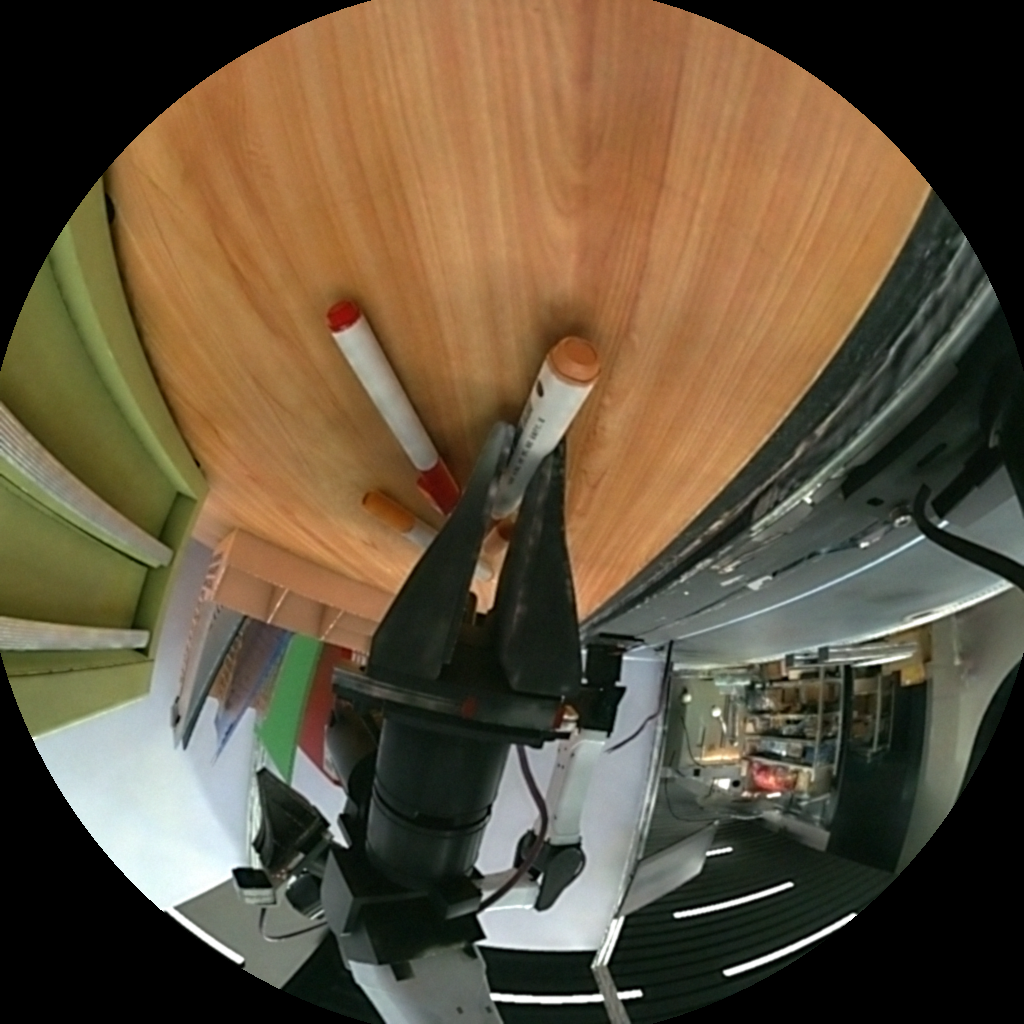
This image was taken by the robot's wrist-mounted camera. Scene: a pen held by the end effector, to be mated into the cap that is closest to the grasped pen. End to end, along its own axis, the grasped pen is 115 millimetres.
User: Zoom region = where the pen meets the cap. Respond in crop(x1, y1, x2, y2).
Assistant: crop(430, 480, 530, 580)
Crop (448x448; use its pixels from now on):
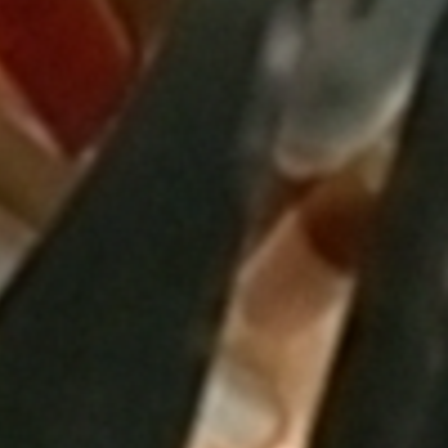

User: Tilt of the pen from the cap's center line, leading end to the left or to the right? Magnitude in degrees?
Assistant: 7° right

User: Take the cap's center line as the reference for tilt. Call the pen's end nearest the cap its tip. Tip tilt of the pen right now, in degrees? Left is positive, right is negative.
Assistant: -7°

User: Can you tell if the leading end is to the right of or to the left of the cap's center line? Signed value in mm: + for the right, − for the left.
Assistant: -10

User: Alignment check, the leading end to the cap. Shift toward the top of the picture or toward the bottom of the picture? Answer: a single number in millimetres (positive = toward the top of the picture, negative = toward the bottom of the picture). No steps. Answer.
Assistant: -2

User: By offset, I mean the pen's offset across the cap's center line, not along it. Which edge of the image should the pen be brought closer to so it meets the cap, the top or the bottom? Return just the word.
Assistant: bottom

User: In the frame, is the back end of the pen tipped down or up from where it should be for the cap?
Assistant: down

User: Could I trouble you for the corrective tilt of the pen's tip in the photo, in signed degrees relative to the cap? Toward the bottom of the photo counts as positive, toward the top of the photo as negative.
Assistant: +3°

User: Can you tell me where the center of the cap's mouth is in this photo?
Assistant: (348, 226)

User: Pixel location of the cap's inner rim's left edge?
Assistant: (303, 221)

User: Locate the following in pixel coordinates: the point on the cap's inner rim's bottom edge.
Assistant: (348, 271)

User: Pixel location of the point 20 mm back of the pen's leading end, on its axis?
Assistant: (321, 108)

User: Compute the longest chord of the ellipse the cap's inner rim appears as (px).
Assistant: 94

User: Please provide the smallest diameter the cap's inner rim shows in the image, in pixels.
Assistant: 84

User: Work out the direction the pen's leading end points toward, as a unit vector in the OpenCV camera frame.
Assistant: [-0.20, 0.33, 0.92]

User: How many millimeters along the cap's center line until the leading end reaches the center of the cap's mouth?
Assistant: 8 mm

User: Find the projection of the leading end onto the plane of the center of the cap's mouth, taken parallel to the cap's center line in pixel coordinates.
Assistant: (268, 197)

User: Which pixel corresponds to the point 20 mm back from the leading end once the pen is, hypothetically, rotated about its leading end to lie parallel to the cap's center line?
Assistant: (344, 101)
